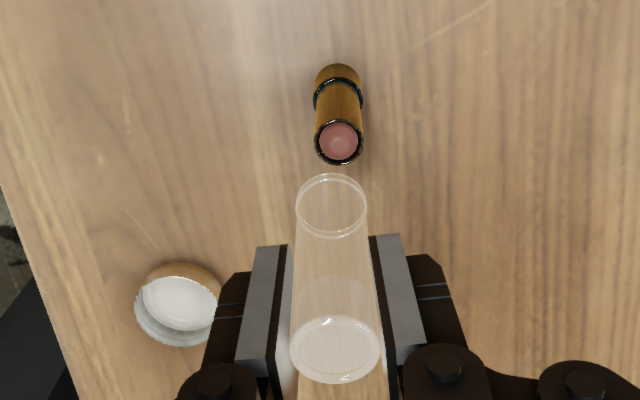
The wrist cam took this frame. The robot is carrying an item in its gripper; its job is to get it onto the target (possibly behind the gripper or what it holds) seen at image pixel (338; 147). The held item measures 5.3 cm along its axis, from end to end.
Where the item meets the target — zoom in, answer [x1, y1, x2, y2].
[240, 110, 410, 280]
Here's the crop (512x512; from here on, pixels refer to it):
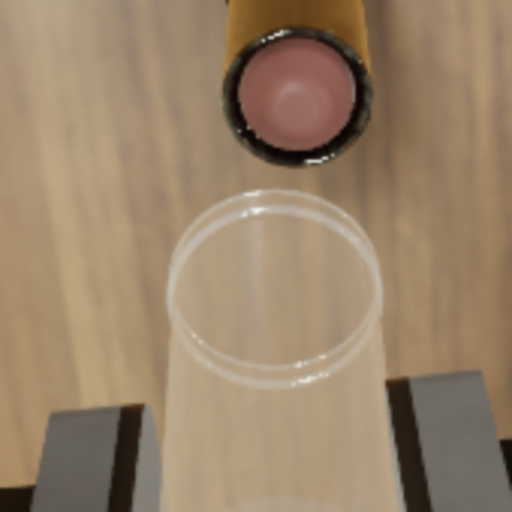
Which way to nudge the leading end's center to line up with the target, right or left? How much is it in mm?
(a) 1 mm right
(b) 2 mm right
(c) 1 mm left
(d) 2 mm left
b
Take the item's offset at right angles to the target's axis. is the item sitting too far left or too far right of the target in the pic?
too far left
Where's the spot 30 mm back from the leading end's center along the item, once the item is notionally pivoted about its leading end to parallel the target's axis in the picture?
(272, 474)
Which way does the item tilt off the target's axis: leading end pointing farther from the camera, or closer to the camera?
Closer
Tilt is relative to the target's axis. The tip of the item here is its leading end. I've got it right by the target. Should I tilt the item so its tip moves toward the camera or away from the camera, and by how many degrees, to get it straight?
Tip away from the camera, 5°
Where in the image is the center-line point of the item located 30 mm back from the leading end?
(280, 501)
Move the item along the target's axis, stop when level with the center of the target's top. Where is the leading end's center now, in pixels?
(275, 152)
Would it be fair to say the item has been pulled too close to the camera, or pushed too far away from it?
pushed
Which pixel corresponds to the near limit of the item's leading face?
(273, 188)
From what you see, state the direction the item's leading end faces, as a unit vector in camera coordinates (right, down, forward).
[0.00, -0.52, 0.85]
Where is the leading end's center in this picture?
(274, 280)
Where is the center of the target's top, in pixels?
(297, 111)
